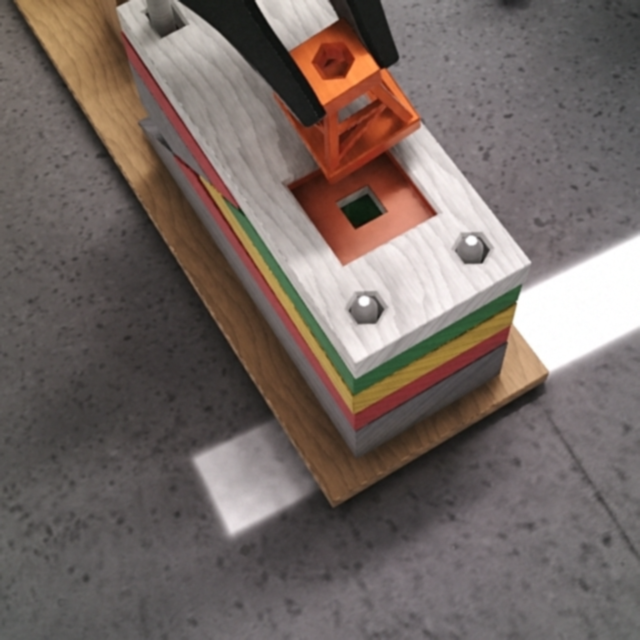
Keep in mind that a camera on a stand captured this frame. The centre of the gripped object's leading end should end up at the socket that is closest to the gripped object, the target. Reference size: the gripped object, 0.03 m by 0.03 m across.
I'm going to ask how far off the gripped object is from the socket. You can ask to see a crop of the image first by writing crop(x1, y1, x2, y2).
crop(180, 0, 550, 370)
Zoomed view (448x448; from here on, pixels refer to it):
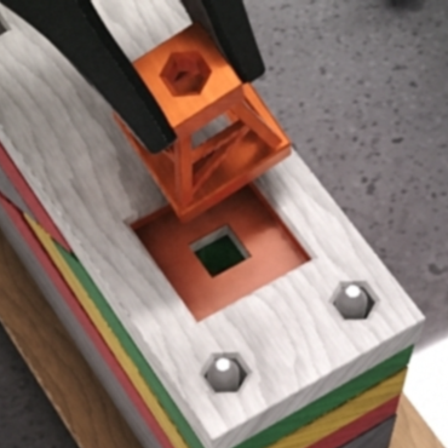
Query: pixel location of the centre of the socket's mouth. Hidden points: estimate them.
(219, 239)
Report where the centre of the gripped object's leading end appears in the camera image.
(203, 138)
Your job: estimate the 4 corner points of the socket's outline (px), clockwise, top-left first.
(124, 220), (241, 159), (316, 257), (196, 323)
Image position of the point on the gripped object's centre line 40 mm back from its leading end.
(186, 75)
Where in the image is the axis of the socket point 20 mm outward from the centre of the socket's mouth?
(218, 191)
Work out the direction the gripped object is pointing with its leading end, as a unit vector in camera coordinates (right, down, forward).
[0.11, 0.15, 0.98]
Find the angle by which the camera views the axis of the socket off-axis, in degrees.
31.3°
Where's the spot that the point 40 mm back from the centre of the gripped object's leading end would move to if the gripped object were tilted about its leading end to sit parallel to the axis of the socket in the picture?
(200, 25)
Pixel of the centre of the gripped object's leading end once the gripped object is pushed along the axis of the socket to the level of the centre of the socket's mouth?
(204, 156)
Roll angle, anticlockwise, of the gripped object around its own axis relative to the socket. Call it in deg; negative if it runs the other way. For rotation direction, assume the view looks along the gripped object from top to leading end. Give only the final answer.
0.0
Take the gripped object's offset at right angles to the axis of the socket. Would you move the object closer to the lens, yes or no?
Yes
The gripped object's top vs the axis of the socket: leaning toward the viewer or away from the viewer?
Toward
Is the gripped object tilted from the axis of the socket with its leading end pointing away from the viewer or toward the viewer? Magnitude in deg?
Away, 16.5°
